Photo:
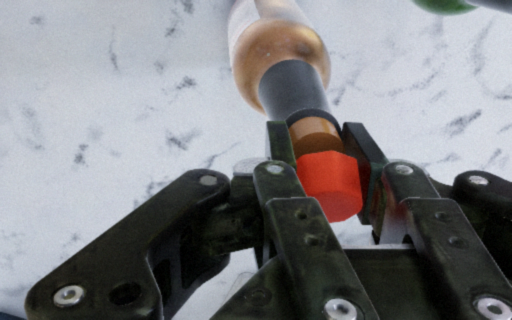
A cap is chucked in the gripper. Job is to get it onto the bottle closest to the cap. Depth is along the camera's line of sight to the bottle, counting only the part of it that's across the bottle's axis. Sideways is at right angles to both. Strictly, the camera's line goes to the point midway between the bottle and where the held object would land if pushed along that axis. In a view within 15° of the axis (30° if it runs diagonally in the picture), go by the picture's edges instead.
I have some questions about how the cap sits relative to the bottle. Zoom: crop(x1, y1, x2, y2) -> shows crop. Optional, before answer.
crop(260, 100, 380, 220)
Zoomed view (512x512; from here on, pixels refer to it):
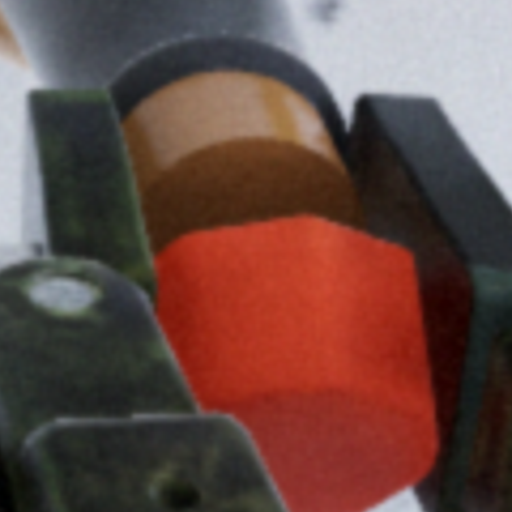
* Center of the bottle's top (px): [244, 246]
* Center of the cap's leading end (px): [264, 304]
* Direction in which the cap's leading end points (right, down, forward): [-0.03, -0.83, 0.55]
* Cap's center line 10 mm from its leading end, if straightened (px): [291, 375]
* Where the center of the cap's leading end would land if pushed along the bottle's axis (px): [243, 250]

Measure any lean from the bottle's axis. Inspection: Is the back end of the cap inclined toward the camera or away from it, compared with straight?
The back end is inclined 23° away from the camera.

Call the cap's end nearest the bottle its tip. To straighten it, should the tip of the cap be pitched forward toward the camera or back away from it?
The tip should be pitched back away from the camera.
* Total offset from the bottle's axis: 0.5 mm
